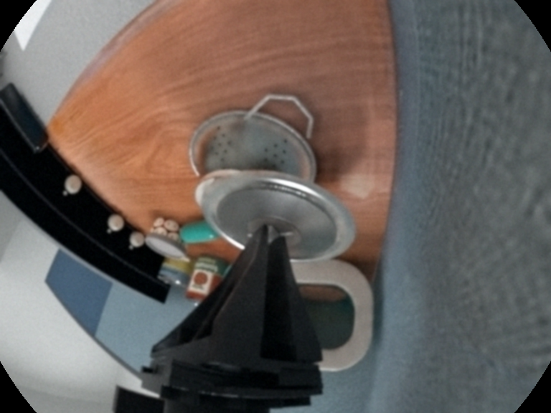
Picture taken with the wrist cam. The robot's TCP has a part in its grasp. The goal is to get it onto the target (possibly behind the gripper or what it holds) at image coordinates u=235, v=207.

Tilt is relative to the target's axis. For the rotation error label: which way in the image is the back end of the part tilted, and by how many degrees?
Left, 2°
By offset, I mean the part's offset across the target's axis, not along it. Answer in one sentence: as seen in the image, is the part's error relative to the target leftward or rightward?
Its error is rightward.
